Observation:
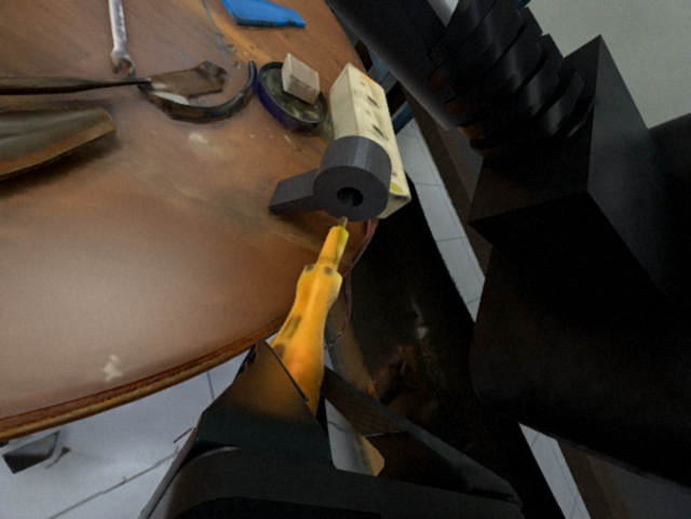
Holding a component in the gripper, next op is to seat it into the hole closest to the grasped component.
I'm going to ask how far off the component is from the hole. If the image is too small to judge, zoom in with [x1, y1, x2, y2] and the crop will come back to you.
[300, 140, 420, 260]
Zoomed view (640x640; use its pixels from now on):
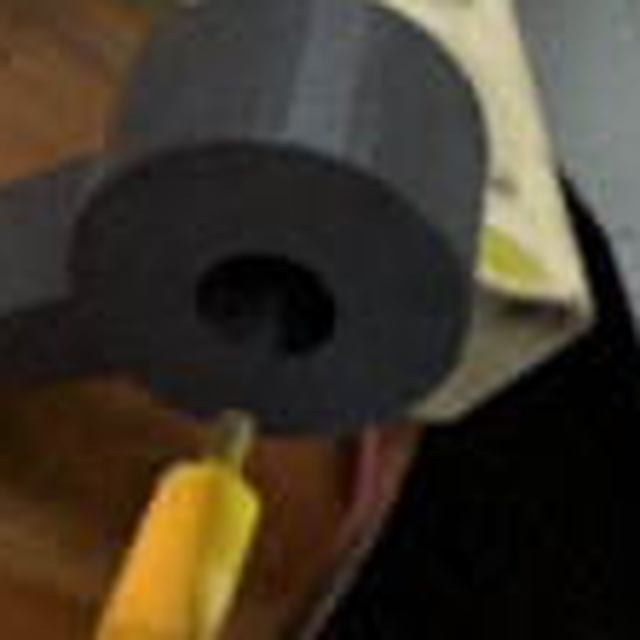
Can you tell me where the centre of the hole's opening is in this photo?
(265, 308)
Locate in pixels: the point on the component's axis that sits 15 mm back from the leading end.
(199, 525)
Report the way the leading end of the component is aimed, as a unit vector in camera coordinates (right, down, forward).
[0.27, -0.82, 0.51]
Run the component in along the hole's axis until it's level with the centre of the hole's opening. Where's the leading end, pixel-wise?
(263, 307)
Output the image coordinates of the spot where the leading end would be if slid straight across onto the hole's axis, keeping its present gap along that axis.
(239, 424)
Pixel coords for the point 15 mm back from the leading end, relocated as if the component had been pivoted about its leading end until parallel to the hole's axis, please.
(213, 528)
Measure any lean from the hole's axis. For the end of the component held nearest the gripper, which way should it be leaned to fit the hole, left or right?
right
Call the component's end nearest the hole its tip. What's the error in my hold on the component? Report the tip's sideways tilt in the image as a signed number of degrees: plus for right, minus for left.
6°
